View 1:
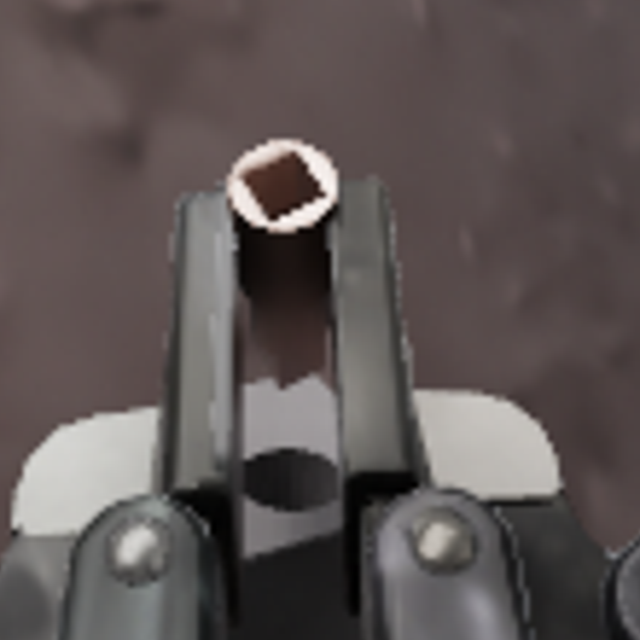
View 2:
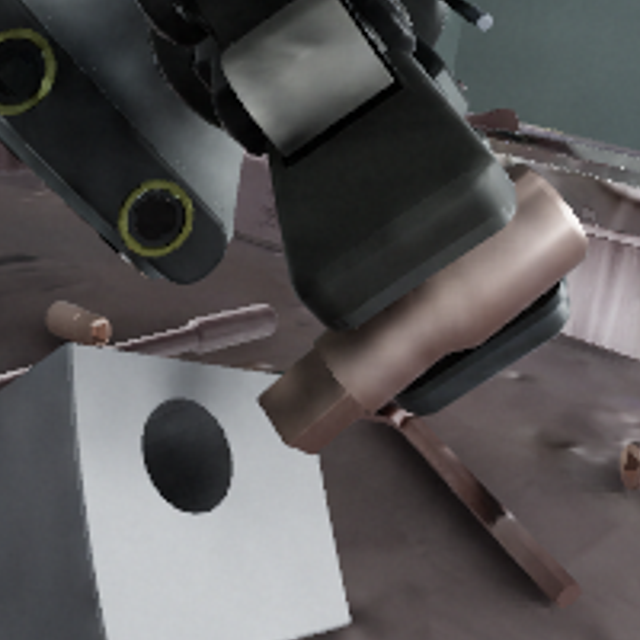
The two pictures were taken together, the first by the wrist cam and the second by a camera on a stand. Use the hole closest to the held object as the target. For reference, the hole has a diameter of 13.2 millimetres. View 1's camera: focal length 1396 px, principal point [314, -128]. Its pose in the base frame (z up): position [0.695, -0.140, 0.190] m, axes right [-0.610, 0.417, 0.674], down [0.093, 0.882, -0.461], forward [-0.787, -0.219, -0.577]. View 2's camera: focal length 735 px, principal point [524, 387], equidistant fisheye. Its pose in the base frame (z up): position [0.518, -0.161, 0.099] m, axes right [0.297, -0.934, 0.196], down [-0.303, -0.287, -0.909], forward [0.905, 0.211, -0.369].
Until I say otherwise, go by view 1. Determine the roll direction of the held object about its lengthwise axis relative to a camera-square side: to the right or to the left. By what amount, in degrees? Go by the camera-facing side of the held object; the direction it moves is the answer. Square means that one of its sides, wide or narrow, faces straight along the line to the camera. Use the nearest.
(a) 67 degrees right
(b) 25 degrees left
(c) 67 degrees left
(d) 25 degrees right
d
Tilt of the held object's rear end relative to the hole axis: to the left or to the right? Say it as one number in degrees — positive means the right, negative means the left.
-3
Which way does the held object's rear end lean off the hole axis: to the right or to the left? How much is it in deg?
left, 3 degrees
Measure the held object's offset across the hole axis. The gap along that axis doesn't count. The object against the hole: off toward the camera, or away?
away
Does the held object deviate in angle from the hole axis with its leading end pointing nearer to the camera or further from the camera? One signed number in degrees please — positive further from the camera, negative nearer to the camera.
32
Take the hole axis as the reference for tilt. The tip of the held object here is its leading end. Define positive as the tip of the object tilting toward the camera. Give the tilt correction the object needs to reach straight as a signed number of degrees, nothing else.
32
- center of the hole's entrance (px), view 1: [290, 478]
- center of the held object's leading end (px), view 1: [291, 359]
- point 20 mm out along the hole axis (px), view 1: [297, 322]
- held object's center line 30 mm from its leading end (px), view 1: [284, 207]
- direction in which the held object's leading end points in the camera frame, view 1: [0.01, 0.76, 0.65]
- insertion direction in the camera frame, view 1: [-0.04, 0.99, 0.15]
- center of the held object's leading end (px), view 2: [283, 428]
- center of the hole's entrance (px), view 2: [189, 455]
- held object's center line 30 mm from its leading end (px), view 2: [521, 232]
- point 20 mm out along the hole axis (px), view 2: [319, 407]
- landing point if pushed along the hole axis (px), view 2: [191, 462]
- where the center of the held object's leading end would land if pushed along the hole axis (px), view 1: [286, 475]
